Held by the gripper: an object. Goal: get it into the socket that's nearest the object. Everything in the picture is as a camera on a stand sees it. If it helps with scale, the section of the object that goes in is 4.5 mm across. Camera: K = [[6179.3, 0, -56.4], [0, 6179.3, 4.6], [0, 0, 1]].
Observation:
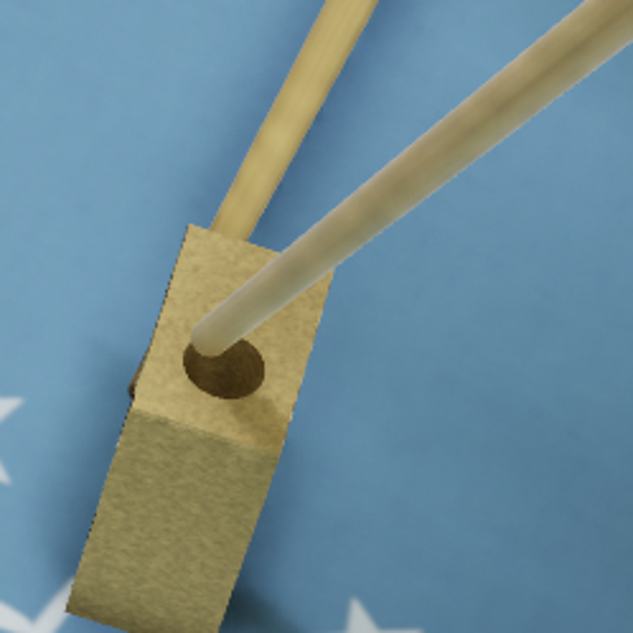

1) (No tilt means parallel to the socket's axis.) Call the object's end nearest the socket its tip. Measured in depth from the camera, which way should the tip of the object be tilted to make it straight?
Toward the camera
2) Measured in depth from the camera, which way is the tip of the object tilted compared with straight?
Away from the camera
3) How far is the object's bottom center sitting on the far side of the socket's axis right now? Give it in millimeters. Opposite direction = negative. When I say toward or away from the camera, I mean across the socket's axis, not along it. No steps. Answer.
-1.0
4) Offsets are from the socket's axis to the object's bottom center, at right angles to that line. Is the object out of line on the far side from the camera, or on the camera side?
On the camera side, 1.0 mm.
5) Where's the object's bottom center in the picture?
(207, 339)
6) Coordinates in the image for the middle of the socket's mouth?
(224, 365)
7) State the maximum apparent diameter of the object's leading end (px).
39 px
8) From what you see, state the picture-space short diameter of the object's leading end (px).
35 px
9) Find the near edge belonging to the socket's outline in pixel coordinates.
(213, 396)
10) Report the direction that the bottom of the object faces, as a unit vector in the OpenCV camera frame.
[-0.27, 0.30, 0.92]
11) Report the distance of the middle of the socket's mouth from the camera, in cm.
67.7 cm
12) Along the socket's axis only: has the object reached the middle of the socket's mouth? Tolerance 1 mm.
No
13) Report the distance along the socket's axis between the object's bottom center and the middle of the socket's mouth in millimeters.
4.5 mm
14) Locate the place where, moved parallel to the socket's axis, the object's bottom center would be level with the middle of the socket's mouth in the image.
(199, 364)
